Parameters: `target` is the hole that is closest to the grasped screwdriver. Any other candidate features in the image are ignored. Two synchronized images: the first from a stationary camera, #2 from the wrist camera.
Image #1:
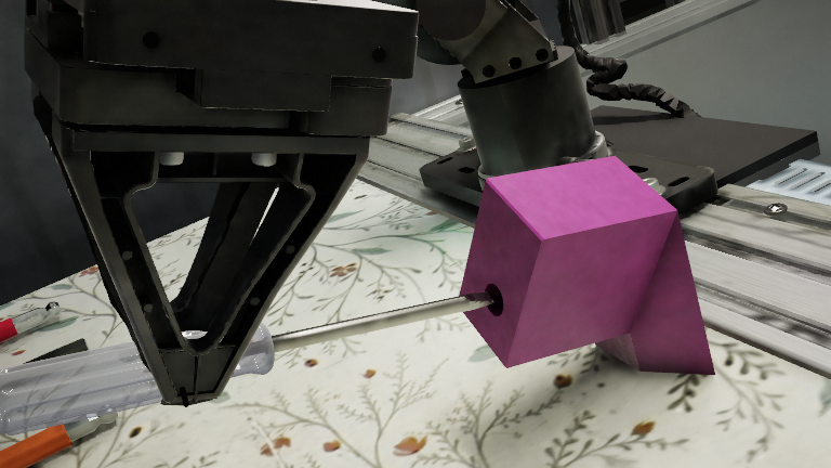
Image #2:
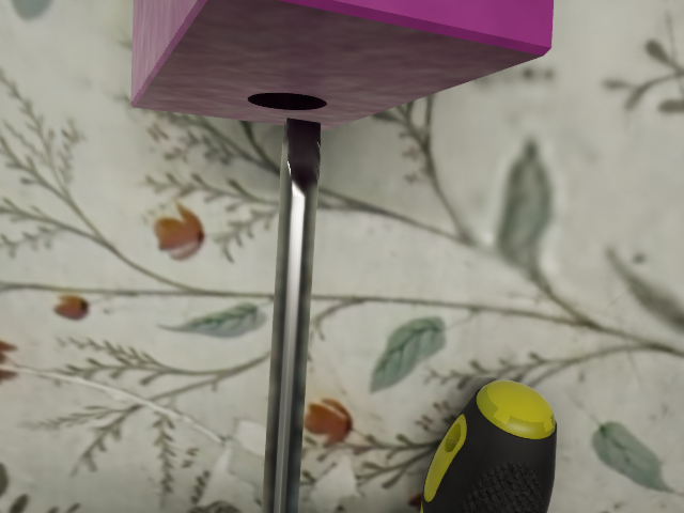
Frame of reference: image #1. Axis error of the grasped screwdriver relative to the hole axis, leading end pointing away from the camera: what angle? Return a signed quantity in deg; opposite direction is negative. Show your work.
Leading end at (490, 297)
50 mm back along its center line: (338, 330)
If it were straight, that would be at (340, 334)
The difference has a component of 0.9 px farther from the camera
At about 1.28 px/mm, that's 0.9 / 1.28 = 0.7 mm
Its rear end leans asin(0.7 / 50) = 1° that way, so its leading end points closer to the camera
Answer: -1
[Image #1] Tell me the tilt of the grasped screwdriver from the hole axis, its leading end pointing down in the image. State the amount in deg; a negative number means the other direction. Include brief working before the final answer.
Leading end at (490, 297)
50 mm back along its center line: (338, 330)
If it were straight, that would be at (340, 334)
The difference has a component of 4.1 px up in the image
At about 3.58 px/mm, that's 4.1 / 3.58 = 1.1 mm
Its rear end leans asin(1.1 / 50) = 1° that way, so its leading end points down in the image
Answer: +1
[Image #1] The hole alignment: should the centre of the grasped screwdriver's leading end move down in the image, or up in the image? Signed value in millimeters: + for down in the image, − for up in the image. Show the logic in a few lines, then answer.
Leading end at (490, 297), hole at (494, 299)
Gap along the axis ≈ 2.7 mm
Pushed straight in, it lands at (497, 295)
Its miss has a component of 3.2 px up in the image
Scale that way ≈ 3.27 px/mm
Offset = 3.2 / 3.27 = 1.0 mm
Answer: +1.0
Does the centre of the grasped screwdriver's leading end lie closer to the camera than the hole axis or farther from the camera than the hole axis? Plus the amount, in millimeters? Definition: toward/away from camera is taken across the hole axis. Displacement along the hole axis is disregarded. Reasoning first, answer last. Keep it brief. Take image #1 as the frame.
Image #1: leading end at (490, 297), hole at (494, 299)
Image #2: leading end at (303, 120), hole at (287, 101)
Let g be the gap along the axis, d the offset away from image #1's camera, and s the offset downward in image #1
s ≈ -1.0 mm
In image #1 it looks 0.9 mm out along the axis: 0.86 g + 0.51 d = 0.9
In image #2 it looks 2.1 mm across the axis (right is positive): -0.89 d + 0.46 s = 2.1
Solving: g = 2.8 mm, d = -2.9 mm
Answer: 2.9 mm closer
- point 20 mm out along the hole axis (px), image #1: (437, 313)
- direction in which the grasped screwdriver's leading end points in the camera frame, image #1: [0.89, -0.15, 0.43]
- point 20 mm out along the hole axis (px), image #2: (282, 253)
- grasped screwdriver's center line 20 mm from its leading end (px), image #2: (294, 275)
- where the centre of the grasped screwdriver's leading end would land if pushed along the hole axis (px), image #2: (303, 99)
